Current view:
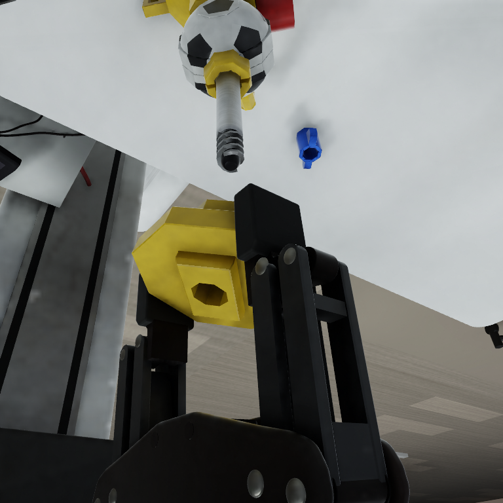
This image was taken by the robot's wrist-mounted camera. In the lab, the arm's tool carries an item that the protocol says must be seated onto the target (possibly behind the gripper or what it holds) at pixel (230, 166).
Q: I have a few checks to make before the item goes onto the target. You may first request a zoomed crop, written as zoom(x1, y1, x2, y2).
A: zoom(100, 120, 290, 310)
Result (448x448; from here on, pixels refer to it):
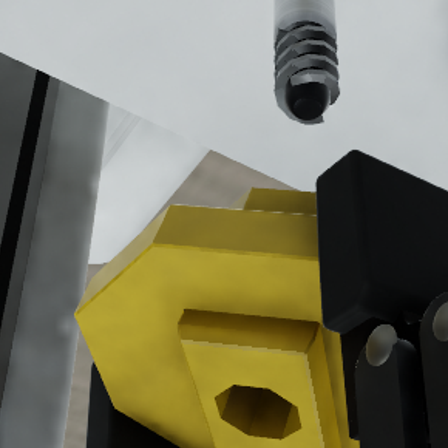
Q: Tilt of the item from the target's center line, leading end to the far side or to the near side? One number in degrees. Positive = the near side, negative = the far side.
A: -4
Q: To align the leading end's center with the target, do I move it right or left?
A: Right
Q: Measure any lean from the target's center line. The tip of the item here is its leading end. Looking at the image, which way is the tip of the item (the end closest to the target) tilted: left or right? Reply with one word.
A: right
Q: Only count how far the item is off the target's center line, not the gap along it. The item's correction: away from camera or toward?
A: Toward the camera.
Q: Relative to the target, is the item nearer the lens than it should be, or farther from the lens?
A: Farther
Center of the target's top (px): (307, 109)
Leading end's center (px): (307, 263)
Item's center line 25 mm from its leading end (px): (261, 403)
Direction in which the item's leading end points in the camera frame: [0.20, -0.74, 0.64]
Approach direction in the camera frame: [-0.05, -0.80, 0.60]
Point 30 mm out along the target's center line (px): (312, 260)
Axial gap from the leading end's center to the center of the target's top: 25.2 mm
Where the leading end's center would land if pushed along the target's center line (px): (303, 139)
